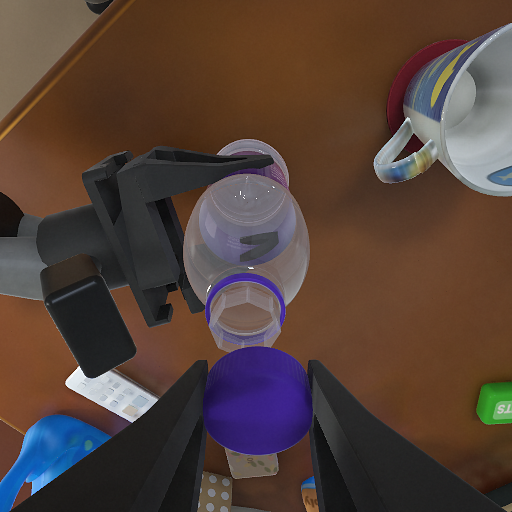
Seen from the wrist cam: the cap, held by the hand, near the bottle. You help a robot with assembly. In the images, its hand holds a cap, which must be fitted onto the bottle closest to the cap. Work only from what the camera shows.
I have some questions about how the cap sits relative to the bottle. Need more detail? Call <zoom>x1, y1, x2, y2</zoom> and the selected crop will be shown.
<zoom>140, 240, 350, 450</zoom>
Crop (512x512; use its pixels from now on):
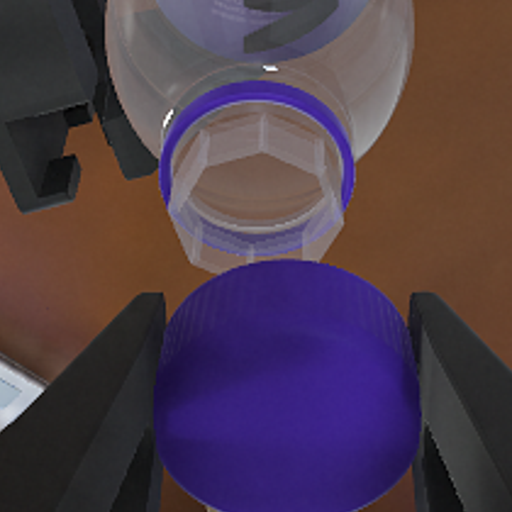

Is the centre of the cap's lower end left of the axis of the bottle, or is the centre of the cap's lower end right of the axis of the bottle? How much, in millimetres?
4 mm right

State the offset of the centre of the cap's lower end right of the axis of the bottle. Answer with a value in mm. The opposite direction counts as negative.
+4

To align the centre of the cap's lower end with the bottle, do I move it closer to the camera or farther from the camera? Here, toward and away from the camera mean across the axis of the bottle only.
closer

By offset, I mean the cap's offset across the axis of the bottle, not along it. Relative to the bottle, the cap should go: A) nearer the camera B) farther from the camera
A

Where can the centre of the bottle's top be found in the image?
(256, 218)

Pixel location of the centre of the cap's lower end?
(286, 358)

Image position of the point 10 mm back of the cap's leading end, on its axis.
(287, 426)

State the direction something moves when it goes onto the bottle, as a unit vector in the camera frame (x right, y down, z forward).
[-0.01, -0.44, 0.90]

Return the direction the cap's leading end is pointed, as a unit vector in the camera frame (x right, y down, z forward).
[0.00, -0.42, 0.91]

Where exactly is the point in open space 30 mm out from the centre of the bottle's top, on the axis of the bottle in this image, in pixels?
(252, 383)

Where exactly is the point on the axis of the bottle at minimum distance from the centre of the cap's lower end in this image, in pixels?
(253, 341)

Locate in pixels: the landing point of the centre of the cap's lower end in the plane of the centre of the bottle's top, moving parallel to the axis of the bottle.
(284, 234)
